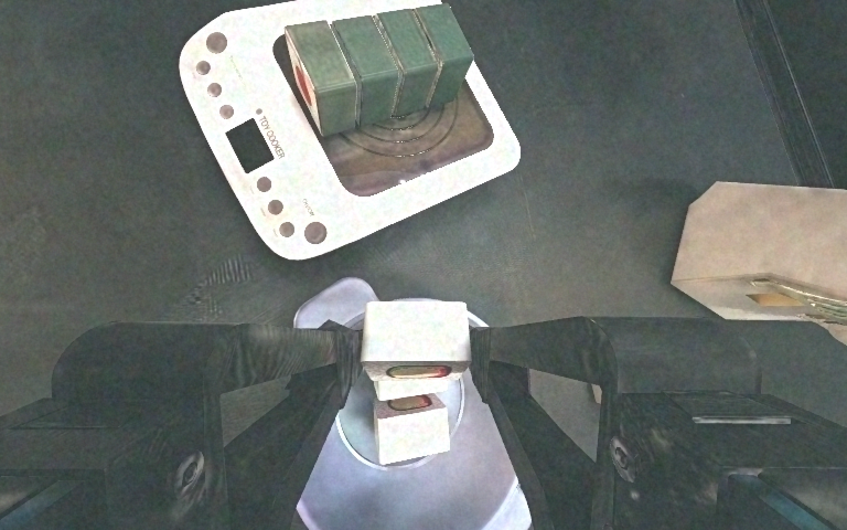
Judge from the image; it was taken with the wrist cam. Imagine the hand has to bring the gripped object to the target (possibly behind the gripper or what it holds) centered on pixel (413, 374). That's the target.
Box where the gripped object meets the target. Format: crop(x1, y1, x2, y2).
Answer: crop(300, 250, 550, 500)
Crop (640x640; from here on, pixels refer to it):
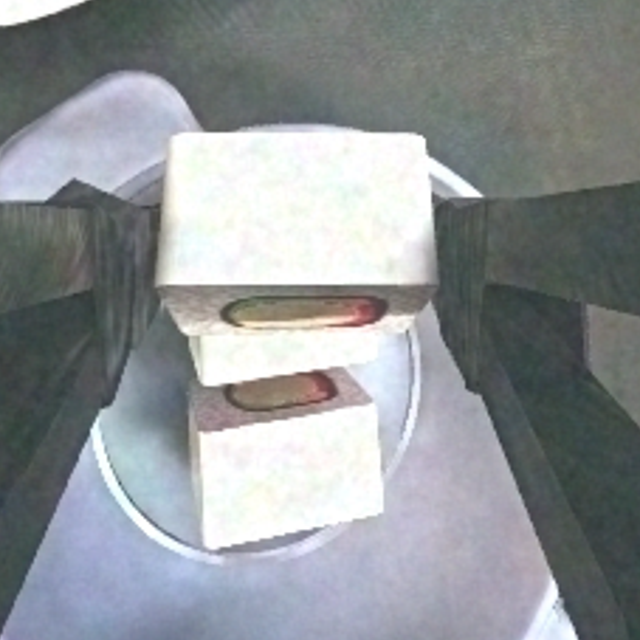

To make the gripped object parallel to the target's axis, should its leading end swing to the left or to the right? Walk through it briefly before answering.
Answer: Leading end at [294, 345]
50 mm back along its center line: [302, 284]
If it were straight, that would be at [383, 444]
The difference has a component of 70.2 px to the left
At about 7.57 px/mm, that's 70.2 / 7.57 = 9.3 mm
Its rear end leans asin(9.3 / 50) = 11° that way, so its leading end points to the right
=> left

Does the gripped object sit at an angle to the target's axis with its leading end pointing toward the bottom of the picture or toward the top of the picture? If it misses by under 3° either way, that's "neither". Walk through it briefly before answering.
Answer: Leading end at [294, 345]
50 mm back along its center line: [302, 284]
If it were straight, that would be at [383, 444]
The difference has a component of 155.3 px toward the top of the picture
At about 8.34 px/mm, that's 155.3 / 8.34 = 18.6 mm
Its rear end leans asin(18.6 / 50) = 22° that way, so its leading end points toward the bottom of the picture
=> down

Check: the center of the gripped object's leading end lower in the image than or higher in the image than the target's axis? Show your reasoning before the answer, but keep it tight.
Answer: Leading end at [294, 345], target at [288, 319]
Gap along the axis ≈ 11.4 mm
Pushed straight on, it lands at [282, 331]
Its miss has a component of 11.9 px toward the bottom of the picture
Scale that way ≈ 5.12 px/mm
Offset = 11.9 / 5.12 = 2.3 mm
=> lower

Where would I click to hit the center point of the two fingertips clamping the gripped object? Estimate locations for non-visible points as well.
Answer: [296, 235]

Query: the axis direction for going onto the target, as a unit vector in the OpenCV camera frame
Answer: [-0.25, 0.16, 0.96]

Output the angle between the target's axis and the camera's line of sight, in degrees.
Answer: 17

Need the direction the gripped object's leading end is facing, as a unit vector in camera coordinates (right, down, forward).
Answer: [-0.04, 0.52, 0.85]
